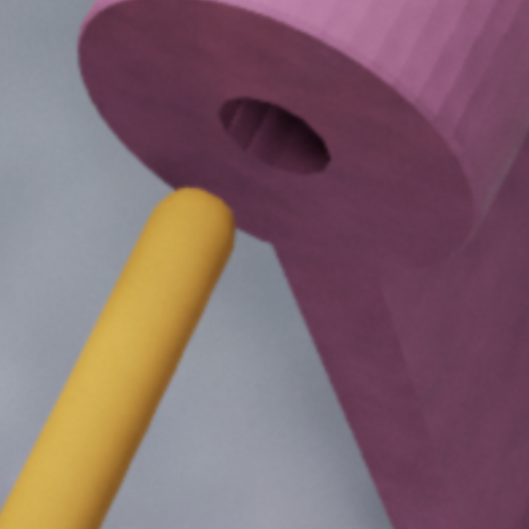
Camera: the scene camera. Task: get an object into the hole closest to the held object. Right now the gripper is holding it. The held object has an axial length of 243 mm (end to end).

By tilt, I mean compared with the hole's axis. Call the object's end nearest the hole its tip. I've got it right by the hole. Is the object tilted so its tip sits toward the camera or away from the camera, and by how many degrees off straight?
Tip away from the camera, 9°
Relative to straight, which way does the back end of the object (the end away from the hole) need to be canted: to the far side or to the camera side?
Far side
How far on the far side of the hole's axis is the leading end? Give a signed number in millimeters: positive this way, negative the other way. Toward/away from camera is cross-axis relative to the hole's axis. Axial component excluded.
0
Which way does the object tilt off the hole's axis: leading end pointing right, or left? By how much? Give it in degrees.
left, 2°
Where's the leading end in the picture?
(201, 212)
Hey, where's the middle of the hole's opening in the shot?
(274, 136)
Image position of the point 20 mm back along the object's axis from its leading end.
(99, 420)
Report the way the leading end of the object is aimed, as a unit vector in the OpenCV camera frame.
[0.35, -0.70, 0.62]
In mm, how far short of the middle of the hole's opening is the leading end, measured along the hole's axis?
8 mm
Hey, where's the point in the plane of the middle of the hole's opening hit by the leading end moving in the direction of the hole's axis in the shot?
(250, 122)
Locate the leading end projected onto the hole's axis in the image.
(225, 225)
